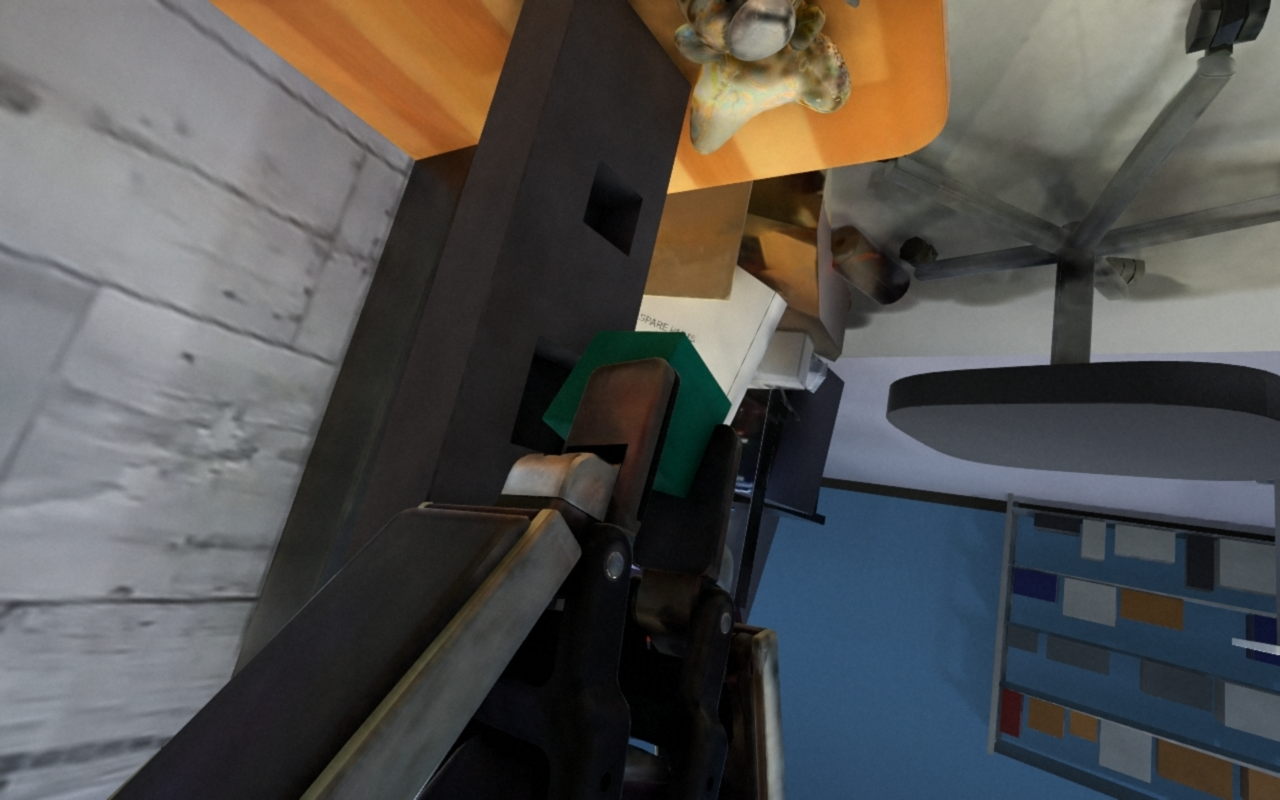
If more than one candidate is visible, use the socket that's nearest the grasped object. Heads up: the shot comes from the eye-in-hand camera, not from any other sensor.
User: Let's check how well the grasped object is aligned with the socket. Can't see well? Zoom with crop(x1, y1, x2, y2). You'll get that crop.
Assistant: crop(430, 270, 740, 580)
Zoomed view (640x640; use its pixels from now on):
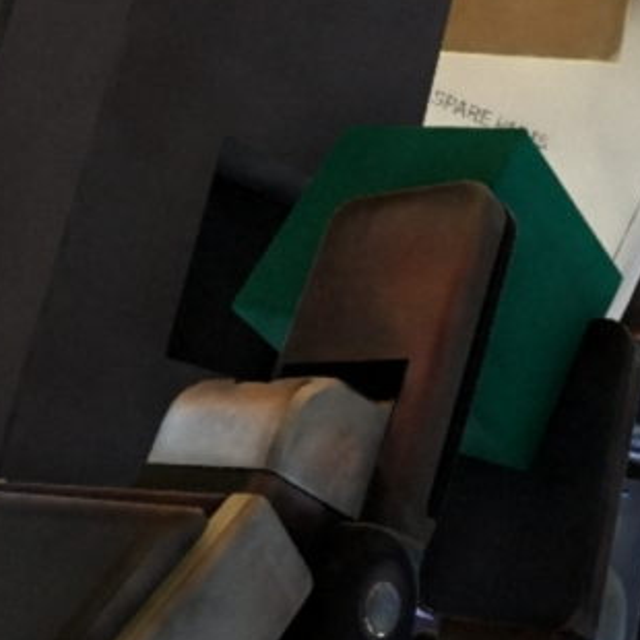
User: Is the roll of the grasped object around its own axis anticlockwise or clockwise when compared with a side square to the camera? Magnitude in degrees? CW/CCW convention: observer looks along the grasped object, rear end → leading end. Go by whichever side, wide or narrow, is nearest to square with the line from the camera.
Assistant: 29.8 degrees clockwise
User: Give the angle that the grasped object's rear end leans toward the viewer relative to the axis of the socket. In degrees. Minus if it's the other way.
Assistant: 1.1
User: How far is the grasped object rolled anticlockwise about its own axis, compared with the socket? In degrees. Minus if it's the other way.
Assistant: -19.1
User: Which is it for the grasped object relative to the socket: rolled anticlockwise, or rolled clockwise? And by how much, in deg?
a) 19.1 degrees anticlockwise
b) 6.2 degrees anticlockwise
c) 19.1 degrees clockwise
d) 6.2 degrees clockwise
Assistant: c
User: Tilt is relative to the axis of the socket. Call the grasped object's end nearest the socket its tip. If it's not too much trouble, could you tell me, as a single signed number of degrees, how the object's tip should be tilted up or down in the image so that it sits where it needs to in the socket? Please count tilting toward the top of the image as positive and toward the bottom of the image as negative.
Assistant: -3.9°
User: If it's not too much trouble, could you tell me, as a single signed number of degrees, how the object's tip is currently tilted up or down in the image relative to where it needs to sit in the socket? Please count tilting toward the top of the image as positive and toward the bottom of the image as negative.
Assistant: +3.9°
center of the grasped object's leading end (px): (352, 279)
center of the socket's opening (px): (279, 276)
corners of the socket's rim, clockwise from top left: (224, 133), (375, 210), (328, 405), (164, 356)
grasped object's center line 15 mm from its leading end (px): (436, 291)
